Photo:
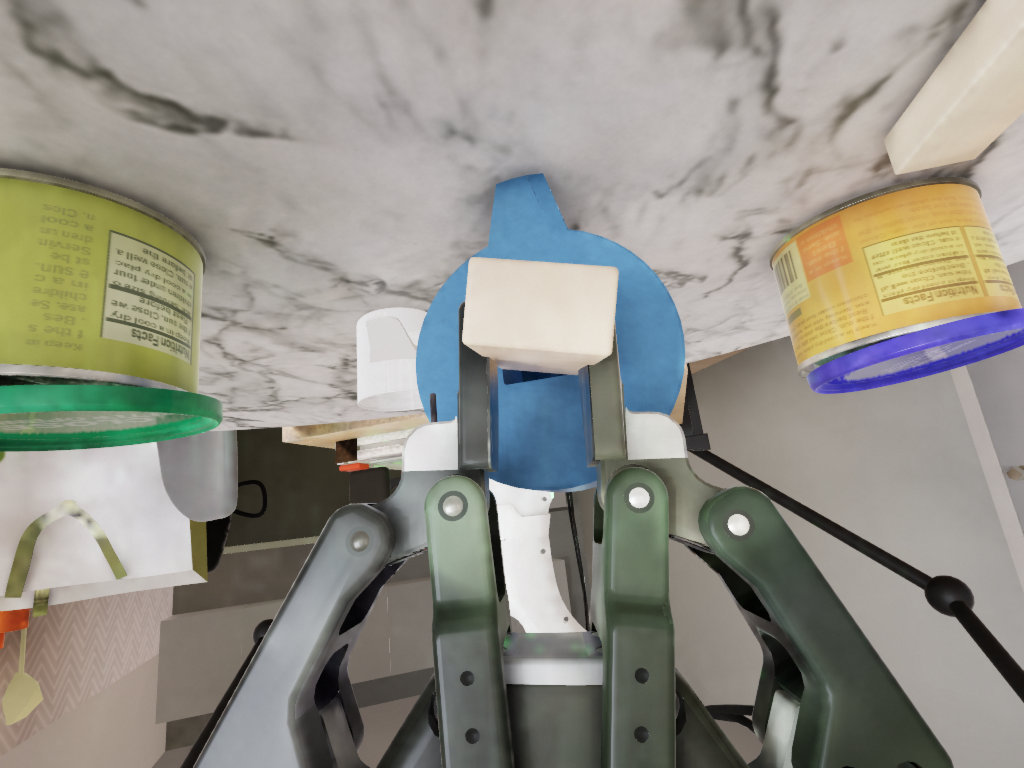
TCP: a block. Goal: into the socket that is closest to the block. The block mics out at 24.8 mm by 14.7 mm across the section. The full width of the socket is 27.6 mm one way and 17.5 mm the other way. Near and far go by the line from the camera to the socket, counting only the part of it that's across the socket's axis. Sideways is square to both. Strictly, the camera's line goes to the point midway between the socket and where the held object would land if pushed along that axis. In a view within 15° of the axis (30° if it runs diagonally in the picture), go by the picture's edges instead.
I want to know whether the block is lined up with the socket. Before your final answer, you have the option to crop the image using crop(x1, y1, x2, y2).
crop(400, 120, 730, 450)
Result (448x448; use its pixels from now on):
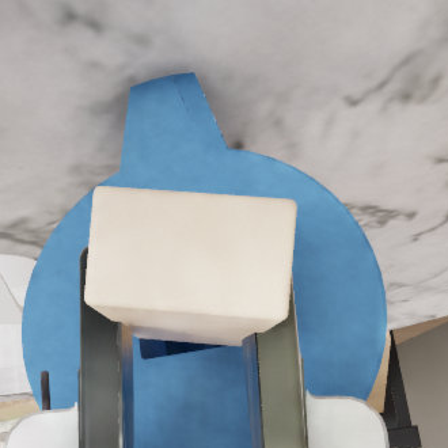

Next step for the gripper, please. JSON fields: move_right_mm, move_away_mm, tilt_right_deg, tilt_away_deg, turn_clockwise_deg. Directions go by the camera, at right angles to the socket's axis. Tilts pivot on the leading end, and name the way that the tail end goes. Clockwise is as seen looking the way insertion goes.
{"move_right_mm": 0.1, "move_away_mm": 0.1, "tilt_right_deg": -2, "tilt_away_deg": 14, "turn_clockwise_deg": -13}

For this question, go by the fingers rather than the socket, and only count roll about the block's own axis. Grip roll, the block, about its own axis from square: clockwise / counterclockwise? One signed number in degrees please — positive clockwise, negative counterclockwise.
7

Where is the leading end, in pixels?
(191, 310)

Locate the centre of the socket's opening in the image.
(194, 314)

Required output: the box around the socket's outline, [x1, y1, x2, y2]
[133, 269, 258, 360]

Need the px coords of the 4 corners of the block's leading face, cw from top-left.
(140, 274), (248, 282), (243, 347), (135, 338)

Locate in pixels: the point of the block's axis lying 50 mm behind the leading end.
(190, 280)

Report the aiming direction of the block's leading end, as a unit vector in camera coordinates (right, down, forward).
[0.06, 0.03, 1.00]

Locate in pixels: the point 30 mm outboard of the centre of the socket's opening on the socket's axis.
(171, 271)

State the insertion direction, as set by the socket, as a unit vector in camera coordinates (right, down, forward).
[0.20, 0.22, 0.96]

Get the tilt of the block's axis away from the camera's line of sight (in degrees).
5 degrees

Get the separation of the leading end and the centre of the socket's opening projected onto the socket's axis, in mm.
4 mm

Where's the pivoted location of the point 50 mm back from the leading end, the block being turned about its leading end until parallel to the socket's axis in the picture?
(145, 222)

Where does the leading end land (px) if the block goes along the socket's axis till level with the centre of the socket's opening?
(194, 315)
